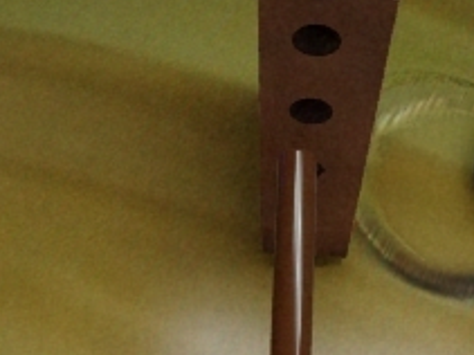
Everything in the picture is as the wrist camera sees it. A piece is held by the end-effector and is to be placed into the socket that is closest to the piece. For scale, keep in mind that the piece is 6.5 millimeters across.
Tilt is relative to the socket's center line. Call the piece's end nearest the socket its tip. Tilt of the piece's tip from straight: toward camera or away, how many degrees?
Toward, 8°
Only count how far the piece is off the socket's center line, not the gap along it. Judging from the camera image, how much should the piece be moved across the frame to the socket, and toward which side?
2 mm toward the right
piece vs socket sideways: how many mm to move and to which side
2 mm, right
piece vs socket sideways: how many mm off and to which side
2 mm, left
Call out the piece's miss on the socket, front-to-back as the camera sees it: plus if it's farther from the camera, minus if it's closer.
-3 mm
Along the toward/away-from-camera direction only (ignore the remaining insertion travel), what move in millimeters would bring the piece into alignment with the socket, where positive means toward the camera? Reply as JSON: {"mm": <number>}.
{"mm": -3}
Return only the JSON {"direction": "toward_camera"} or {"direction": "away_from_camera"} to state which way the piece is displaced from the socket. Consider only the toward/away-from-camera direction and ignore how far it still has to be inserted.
{"direction": "toward_camera"}
